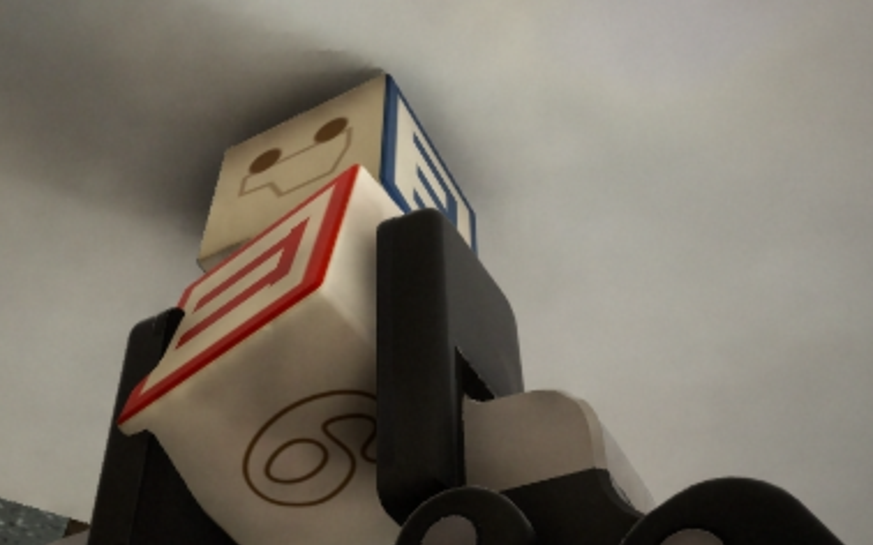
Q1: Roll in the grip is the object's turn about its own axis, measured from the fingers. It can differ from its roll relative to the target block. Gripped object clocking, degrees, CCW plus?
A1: +13.1°
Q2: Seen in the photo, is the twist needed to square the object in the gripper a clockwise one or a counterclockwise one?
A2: It's a clockwise twist.
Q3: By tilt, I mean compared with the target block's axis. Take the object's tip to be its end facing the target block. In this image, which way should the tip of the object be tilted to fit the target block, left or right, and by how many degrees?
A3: Left, 5.1 degrees
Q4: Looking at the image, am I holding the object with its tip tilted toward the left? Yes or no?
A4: No
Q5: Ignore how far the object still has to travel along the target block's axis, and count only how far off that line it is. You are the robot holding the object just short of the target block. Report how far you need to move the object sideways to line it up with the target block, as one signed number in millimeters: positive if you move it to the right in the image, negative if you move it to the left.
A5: -0.8 mm
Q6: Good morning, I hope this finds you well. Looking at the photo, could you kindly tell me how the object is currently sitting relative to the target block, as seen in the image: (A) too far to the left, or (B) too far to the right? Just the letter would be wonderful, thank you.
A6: B
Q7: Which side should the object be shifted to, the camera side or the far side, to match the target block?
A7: The far side, 8.8 mm.
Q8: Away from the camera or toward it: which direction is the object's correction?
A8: Away from the camera.
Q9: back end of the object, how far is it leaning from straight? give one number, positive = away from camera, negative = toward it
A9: -8.3°
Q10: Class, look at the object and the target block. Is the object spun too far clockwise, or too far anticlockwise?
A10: anticlockwise
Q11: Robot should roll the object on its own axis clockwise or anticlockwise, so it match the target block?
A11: clockwise
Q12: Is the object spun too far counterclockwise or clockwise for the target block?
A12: Counterclockwise
